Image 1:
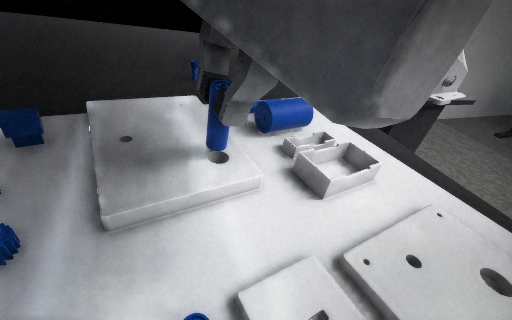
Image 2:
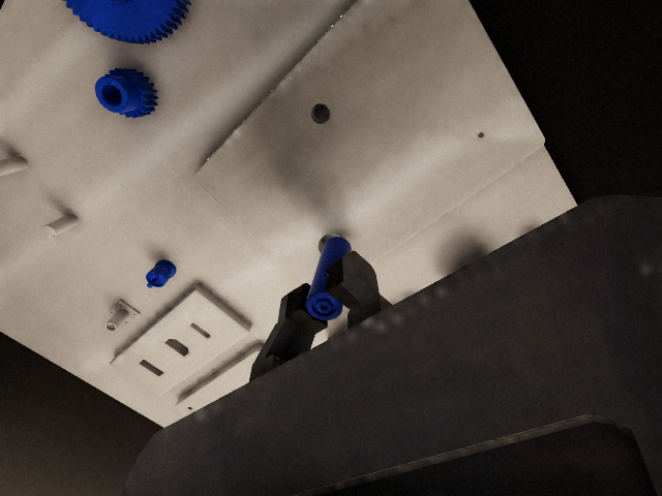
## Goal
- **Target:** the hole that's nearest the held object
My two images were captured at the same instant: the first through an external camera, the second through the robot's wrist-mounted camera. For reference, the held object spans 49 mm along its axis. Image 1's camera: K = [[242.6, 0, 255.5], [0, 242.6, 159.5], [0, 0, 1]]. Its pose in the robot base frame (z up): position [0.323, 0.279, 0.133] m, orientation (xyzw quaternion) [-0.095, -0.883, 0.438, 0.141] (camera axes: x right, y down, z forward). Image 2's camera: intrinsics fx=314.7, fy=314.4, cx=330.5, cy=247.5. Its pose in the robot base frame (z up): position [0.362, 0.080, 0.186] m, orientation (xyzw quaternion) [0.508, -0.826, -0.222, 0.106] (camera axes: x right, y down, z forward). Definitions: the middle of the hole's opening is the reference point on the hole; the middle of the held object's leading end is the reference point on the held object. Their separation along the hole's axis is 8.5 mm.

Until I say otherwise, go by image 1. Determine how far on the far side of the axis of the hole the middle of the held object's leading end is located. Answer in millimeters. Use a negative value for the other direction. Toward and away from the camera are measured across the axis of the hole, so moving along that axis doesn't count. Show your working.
Image 1: leading end at (216, 144), hole at (218, 157)
Image 2: leading end at (337, 248), hole at (332, 246)
Let g be the gap along the axis, d the offset away from image 1's camera, and s the offset to the right in image 1
s ≈ -2.3 mm
In image 1 it looks 9.2 mm out along the axis: 0.81 g + 0.59 d = 9.2
In image 2 it looks 3.0 mm across the axis (right is positive): 0.94 d + 0.34 s = 3.0
Solving: g = 8.4 mm, d = 4.0 mm
Final answer: 4.0
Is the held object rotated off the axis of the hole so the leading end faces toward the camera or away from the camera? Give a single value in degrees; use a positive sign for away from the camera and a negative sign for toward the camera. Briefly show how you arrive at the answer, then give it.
Leading end at (216, 144)
30 mm back along its center line: (220, 111)
If it were straight, that would be at (219, 109)
The difference has a component of 1.8 px toward the camera
At about 0.62 px/mm, that's 1.8 / 0.62 = 2.9 mm
Its back end leans asin(2.9 / 30) = 6° that way, so its leading end points away from the camera
Final answer: 6
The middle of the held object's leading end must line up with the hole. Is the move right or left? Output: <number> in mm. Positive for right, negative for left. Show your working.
Leading end at (216, 144), hole at (218, 157)
Gap along the axis ≈ 8.5 mm
Pushed straight in, it lands at (215, 153)
Its miss has a component of 2.9 px left
Scale that way ≈ 1.29 px/mm
Offset = 2.9 / 1.29 = 2.2 mm
Final answer: 2.2
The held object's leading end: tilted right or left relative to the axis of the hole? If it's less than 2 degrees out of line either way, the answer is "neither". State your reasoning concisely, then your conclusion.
Leading end at (216, 144)
30 mm back along its center line: (220, 111)
If it were straight, that would be at (219, 109)
The difference has a component of 1.0 px right
At about 1.46 px/mm, that's 1.0 / 1.46 = 0.7 mm
Its back end leans asin(0.7 / 30) = 1° that way, so its leading end points left
Final answer: neither
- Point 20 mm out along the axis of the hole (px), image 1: (220, 135)
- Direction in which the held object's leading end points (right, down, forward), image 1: [-0.19, 0.74, 0.65]
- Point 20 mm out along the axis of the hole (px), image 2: (330, 264)
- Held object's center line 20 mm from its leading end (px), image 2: (332, 268)
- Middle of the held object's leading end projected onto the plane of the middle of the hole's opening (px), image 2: (337, 241)
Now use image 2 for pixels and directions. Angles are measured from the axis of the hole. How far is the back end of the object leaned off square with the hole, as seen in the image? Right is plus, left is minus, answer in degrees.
-5°
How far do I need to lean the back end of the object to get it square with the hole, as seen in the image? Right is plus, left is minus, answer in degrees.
5°
